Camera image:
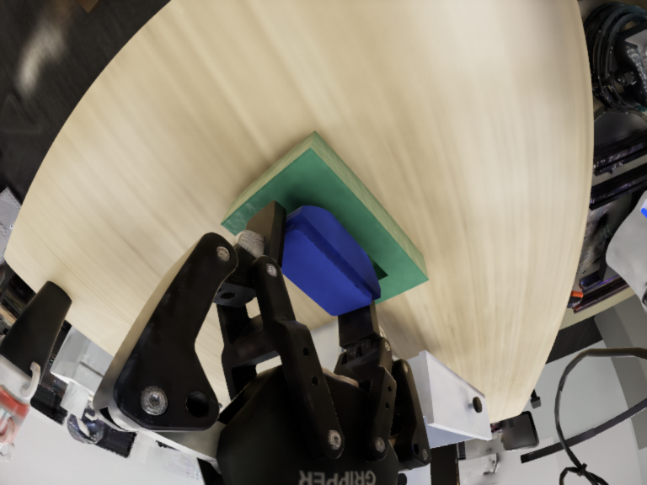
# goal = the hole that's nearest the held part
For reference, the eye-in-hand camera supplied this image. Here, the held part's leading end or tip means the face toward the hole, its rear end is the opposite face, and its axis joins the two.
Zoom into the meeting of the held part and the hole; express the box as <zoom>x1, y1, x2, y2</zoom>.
<zoom>240, 90, 500, 350</zoom>
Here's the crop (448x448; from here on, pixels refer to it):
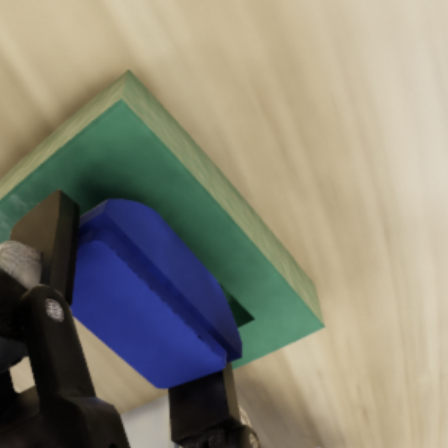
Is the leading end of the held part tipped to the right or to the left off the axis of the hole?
right
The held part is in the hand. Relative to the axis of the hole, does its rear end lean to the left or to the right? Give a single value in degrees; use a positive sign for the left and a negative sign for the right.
5
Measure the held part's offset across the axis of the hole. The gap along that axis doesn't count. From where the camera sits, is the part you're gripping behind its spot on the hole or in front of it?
In front
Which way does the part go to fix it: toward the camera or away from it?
Away from the camera, 12.9 mm.
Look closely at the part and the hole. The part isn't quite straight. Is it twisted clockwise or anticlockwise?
clockwise
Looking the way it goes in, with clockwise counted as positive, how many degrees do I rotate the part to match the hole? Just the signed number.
-2
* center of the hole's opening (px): (163, 288)
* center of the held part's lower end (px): (146, 268)
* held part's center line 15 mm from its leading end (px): (139, 302)
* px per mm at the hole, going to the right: 3.0
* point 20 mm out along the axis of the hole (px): (161, 333)
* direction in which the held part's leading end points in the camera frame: [0.15, -0.65, 0.74]
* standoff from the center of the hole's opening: 4.8 mm
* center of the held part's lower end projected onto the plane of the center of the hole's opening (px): (147, 258)
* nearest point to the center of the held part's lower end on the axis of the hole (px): (163, 298)
